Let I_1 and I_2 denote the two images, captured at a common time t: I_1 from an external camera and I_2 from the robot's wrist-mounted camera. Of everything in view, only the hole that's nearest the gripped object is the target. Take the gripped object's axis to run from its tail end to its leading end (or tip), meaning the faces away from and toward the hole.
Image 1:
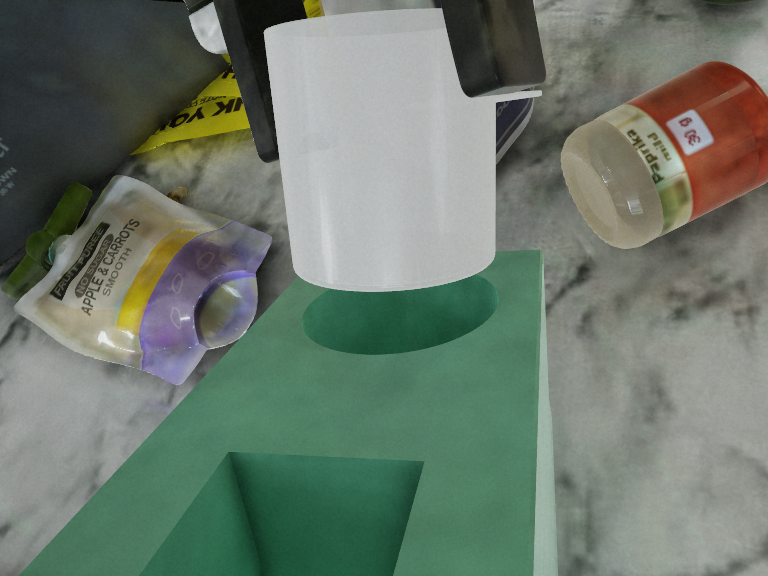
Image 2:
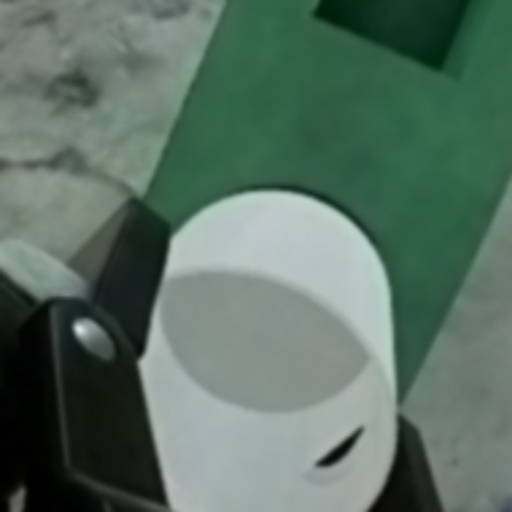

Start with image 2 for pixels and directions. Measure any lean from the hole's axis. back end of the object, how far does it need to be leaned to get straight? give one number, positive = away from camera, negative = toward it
-5°

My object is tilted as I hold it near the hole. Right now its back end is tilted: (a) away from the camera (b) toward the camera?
a

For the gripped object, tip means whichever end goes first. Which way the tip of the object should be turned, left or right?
It should be turned to the left.

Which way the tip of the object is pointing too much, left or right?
It points too much to the right.

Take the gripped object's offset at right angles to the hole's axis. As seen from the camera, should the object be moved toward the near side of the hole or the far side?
far

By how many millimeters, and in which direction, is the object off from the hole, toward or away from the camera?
1.9 mm toward the camera
